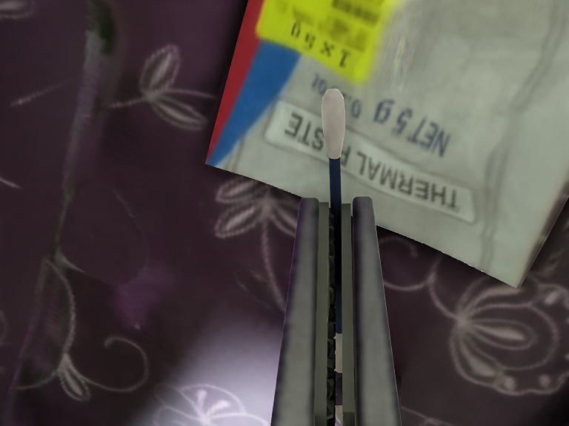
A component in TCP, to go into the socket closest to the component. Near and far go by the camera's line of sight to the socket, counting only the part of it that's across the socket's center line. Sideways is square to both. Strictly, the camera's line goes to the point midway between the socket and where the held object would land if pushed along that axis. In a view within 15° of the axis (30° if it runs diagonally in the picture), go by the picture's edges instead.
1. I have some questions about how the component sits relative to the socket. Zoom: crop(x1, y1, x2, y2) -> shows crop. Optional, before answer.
crop(220, 240, 390, 410)
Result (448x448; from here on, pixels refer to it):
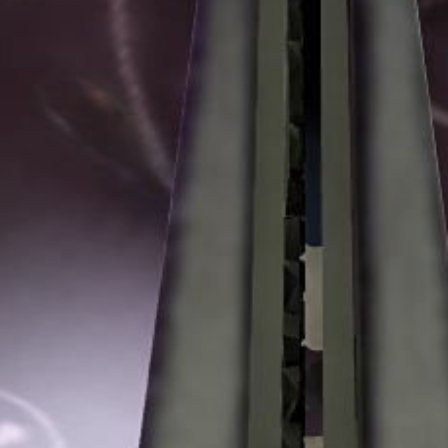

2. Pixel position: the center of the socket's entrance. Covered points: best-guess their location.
(324, 384)

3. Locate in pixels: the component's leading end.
(317, 344)

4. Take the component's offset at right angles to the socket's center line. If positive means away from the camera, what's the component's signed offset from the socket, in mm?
+3 mm

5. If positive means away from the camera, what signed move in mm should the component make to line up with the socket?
-3 mm

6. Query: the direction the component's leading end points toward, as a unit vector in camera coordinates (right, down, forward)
[0.07, 0.80, 0.59]

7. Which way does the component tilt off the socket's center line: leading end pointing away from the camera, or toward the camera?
away

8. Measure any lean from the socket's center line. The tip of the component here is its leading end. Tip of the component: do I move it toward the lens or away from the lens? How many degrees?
Toward the lens, 10°

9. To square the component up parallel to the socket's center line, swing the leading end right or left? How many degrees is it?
20° right

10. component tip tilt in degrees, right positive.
-20

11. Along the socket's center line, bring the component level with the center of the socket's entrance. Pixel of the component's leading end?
(324, 355)

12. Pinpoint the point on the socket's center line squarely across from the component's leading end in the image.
(318, 374)

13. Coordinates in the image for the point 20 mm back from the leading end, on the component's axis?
(314, 199)

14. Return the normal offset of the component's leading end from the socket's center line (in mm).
4
